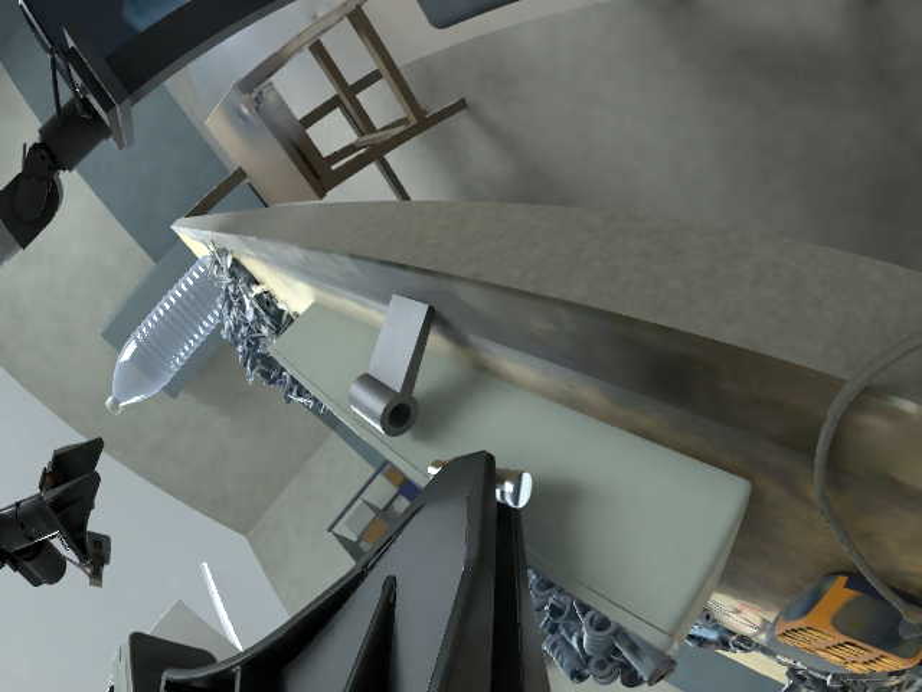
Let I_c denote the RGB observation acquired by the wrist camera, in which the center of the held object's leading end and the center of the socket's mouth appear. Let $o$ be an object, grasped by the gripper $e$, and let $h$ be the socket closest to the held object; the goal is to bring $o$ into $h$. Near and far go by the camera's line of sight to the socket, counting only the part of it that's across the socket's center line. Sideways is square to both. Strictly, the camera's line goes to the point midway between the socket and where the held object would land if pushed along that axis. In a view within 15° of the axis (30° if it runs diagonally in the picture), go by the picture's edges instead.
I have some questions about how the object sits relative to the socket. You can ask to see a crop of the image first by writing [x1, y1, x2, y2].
[310, 320, 590, 600]
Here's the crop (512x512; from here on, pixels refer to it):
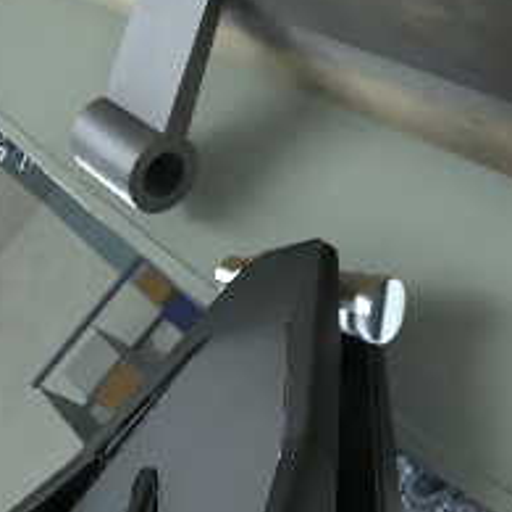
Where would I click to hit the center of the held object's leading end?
[228, 276]
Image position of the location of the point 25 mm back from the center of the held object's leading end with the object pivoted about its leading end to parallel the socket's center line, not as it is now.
[355, 367]
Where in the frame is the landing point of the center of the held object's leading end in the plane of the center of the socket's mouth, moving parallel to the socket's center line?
[126, 199]
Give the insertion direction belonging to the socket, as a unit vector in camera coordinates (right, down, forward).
[-0.68, -0.29, 0.68]
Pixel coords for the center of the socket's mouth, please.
[164, 174]
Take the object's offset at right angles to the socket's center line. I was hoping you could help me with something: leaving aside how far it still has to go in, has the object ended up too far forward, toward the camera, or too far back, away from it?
forward
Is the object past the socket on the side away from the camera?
No
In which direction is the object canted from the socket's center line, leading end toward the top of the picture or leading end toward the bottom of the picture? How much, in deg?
down, 18°
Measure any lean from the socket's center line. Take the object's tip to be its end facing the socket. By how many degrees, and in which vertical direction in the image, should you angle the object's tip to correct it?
18° up
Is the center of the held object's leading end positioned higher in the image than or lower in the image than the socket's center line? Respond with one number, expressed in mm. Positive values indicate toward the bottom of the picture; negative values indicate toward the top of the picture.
7.2
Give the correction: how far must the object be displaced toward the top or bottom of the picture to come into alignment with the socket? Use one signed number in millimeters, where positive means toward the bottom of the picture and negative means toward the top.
-7.2 mm
